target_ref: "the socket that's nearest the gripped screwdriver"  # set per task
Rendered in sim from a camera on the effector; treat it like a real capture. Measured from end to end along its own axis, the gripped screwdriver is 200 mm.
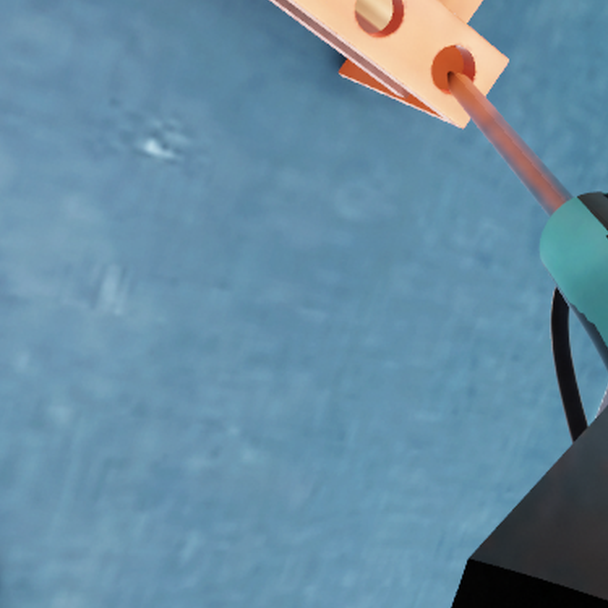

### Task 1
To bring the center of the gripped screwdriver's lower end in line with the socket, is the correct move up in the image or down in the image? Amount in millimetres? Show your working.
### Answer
Leading end at (450, 74), socket at (454, 69)
Gap along the axis ≈ 0.8 mm
Pushed straight in, it lands at (449, 74)
Its miss has a component of 5.5 px down in the image
Scale that way ≈ 3.91 px/mm
Offset = 5.5 / 3.91 = 1.4 mm
Answer: 1.4 mm up

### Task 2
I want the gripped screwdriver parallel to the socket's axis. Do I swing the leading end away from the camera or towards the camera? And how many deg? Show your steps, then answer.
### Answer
Leading end at (450, 74)
50 mm back along its center line: (510, 145)
If it were straight, that would be at (549, 107)
The difference has a component of 22.0 px towards the camera
At about 4.01 px/mm, that's 22.0 / 4.01 = 5.5 mm
Its back end leans asin(5.5 / 50) = 6° that way, so its leading end points away from the camera
Answer: 6 degrees towards

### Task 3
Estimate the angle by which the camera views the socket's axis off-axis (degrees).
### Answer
26

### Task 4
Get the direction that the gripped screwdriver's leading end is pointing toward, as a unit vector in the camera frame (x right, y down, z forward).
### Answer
[-0.31, -0.45, 0.84]

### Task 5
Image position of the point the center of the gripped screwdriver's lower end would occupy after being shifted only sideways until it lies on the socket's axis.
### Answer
(455, 70)
